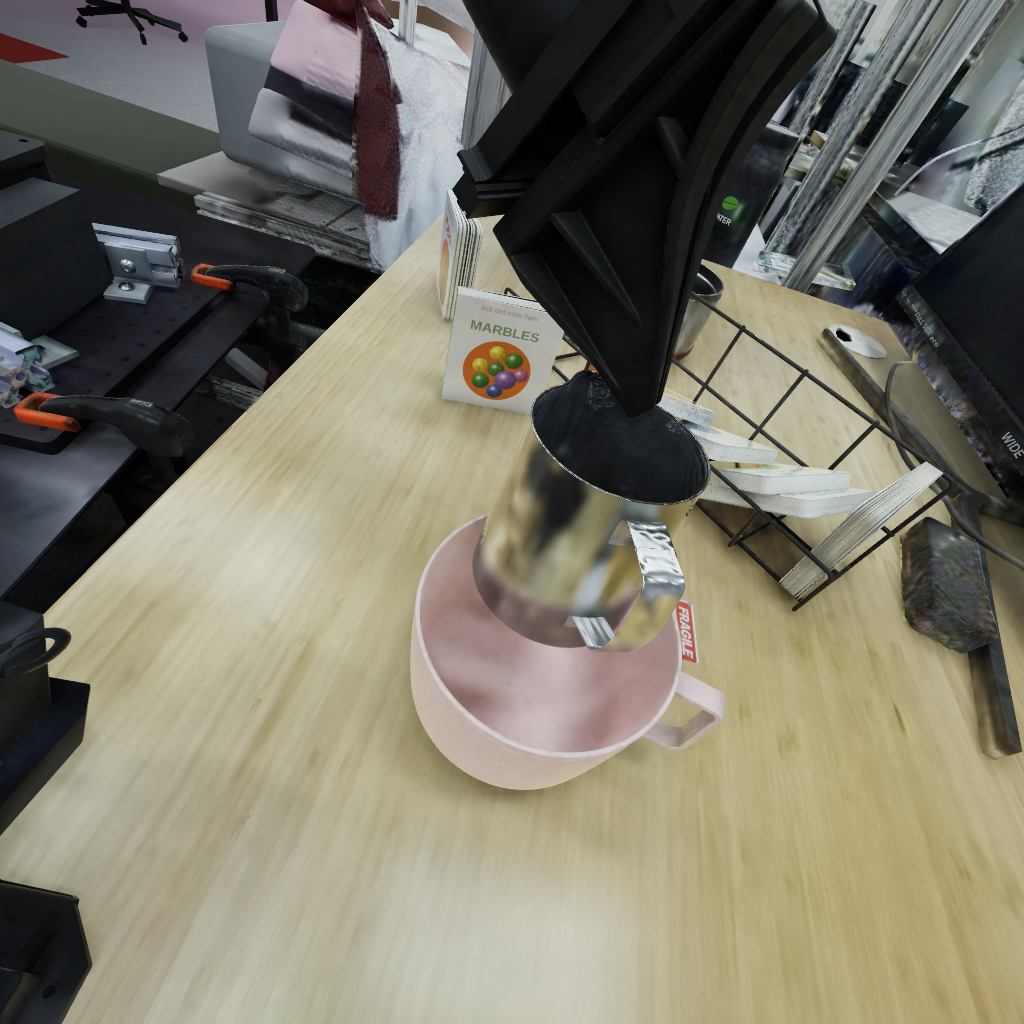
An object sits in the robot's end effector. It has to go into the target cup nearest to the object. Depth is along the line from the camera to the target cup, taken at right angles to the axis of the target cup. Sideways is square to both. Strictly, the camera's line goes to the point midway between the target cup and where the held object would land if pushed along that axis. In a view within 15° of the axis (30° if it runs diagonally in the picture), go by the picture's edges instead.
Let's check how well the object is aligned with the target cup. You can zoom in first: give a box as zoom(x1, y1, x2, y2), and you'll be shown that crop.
zoom(250, 290, 800, 840)
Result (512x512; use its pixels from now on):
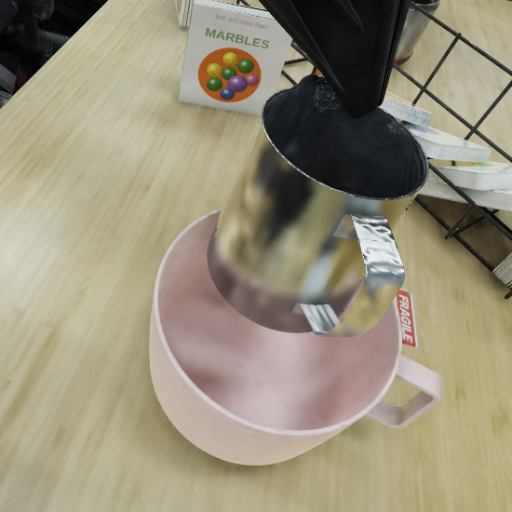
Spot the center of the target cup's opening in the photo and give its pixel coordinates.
(282, 298)
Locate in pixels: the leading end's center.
(279, 267)
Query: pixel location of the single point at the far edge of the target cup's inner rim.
(322, 221)
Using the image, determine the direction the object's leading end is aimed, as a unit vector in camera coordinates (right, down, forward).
[-0.25, 0.68, 0.69]
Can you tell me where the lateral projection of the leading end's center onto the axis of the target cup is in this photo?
(285, 293)
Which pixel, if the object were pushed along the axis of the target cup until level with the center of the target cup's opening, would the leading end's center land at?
(276, 273)
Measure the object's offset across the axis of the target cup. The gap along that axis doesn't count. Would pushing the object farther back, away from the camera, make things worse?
Yes
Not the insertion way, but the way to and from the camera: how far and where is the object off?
12 mm too far from the camera
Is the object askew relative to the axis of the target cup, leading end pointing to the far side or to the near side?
near side
